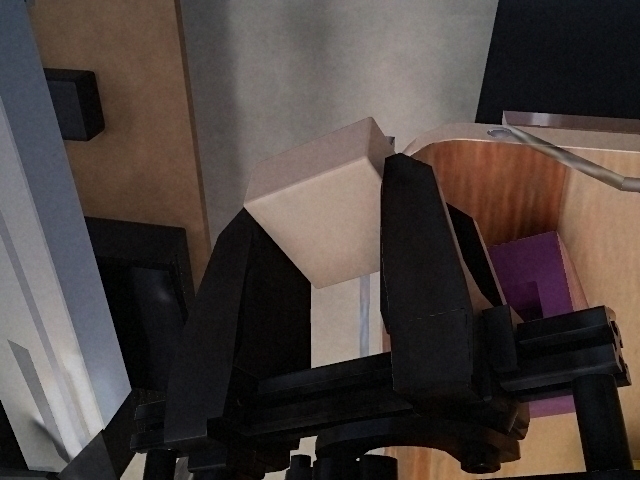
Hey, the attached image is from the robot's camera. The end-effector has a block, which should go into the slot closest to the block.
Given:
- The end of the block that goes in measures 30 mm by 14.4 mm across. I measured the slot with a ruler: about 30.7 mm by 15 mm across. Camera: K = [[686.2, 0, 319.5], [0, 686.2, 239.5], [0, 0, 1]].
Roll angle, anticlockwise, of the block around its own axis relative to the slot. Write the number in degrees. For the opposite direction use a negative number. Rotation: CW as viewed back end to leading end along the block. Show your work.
Across its leading end, its midline runs from (320, 268) to (434, 233)
Matched to the slot, that would run from (320, 268) to (434, 233)
So it's rolled about 0°
Answer: 0
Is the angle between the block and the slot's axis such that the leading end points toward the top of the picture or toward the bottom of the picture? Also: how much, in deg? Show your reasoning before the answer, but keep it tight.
Leading end at (375, 252)
30 mm back along its center line: (306, 163)
If it were straight, that would be at (311, 195)
The difference has a component of 37.9 px toward the top of the picture
At about 4.22 px/mm, that's 37.9 / 4.22 = 9.0 mm
Its back end leans asin(9.0 / 30) = 17° that way, so its leading end points toward the bottom of the picture
Answer: down, 17 degrees
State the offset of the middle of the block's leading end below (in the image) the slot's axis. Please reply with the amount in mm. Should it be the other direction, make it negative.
-8.4
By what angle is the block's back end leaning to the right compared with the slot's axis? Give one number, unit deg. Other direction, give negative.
-4
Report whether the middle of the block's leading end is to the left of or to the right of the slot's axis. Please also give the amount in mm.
left, 13.9 mm
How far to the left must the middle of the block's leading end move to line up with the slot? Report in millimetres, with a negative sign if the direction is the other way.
-13.9
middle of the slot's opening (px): (481, 320)
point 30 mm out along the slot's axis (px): (441, 280)
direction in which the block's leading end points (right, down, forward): [0.52, 0.62, 0.58]
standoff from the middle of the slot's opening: 34.3 mm
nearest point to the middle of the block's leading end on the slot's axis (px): (434, 273)
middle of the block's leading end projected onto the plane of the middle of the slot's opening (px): (428, 299)
